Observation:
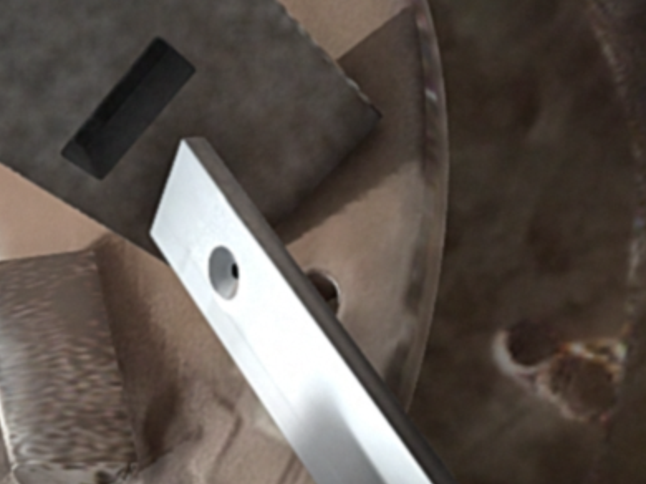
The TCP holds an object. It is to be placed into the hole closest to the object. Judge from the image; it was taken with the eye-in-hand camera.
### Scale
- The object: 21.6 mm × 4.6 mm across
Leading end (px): [175, 186]
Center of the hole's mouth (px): [127, 111]
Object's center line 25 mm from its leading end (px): [246, 288]
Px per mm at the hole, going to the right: 5.7
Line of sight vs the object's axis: 52°
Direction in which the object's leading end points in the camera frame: [-0.52, -0.78, 0.34]
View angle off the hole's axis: 33°
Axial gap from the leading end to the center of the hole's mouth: 12.4 mm
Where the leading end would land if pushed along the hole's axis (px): [153, 148]
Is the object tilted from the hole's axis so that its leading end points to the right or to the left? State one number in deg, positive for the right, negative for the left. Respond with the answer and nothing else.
-4
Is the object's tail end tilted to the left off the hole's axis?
No
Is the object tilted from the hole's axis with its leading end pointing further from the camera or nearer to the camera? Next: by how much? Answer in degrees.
14° nearer
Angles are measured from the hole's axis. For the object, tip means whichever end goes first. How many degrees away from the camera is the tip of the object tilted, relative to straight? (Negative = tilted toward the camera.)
-14°
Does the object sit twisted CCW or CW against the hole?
It sits twisted 30° CCW.
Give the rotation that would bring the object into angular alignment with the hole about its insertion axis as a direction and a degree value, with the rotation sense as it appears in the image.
clockwise 30 deg
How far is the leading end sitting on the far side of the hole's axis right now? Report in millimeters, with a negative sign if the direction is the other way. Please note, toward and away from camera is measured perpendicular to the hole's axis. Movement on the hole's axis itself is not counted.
9.1
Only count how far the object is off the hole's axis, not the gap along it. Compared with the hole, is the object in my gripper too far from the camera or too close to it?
It's too far from the camera.
